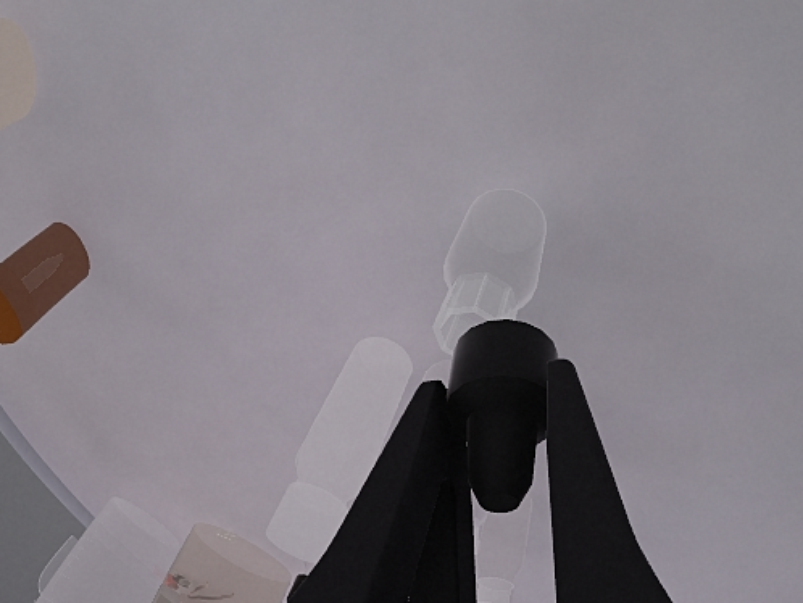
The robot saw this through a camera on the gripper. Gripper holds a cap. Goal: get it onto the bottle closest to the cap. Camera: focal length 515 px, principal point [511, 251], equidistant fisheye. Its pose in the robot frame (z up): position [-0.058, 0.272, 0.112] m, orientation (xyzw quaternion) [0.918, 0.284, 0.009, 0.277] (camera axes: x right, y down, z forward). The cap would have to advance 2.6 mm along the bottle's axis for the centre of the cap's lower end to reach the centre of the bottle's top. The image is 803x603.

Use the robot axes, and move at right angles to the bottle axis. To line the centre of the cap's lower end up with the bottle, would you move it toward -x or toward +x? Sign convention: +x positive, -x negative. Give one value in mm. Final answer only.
-6.9

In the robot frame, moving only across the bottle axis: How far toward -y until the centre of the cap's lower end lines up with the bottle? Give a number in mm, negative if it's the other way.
1.8

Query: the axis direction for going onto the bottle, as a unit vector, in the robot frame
[0.00, 0.00, -1.00]

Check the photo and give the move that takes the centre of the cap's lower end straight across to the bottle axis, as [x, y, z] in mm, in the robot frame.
[-6.9, -1.8, 0.0]
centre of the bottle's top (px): [470, 336]
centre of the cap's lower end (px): [505, 359]
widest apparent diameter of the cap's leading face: 104 px
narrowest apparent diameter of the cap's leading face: 74 px
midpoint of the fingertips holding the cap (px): [501, 391]
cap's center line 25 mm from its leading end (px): [497, 479]
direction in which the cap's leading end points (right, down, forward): [0.04, -0.53, 0.85]
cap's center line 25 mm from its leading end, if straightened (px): [479, 476]
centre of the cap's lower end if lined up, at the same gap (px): [467, 346]
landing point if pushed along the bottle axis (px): [507, 349]
